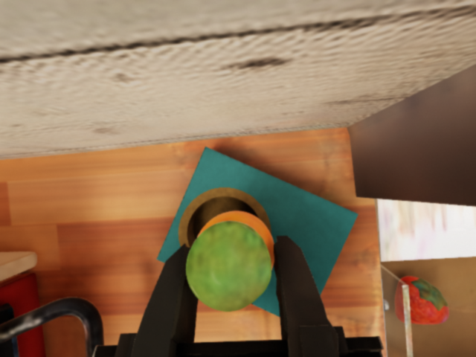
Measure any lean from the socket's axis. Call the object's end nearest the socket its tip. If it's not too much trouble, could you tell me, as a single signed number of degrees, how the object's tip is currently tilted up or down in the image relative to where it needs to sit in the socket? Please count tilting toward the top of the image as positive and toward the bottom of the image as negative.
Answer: -6°
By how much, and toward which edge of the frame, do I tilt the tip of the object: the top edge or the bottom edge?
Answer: 6° toward the top edge
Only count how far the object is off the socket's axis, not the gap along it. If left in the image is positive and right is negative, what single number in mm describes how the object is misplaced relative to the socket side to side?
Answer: -7.5 mm
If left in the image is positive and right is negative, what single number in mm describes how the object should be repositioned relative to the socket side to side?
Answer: +7.5 mm
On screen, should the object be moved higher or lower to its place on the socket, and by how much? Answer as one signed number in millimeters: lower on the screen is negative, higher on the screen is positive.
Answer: +4.5 mm
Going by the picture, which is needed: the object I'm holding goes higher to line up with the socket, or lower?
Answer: higher
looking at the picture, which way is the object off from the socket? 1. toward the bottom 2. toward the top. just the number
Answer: 1
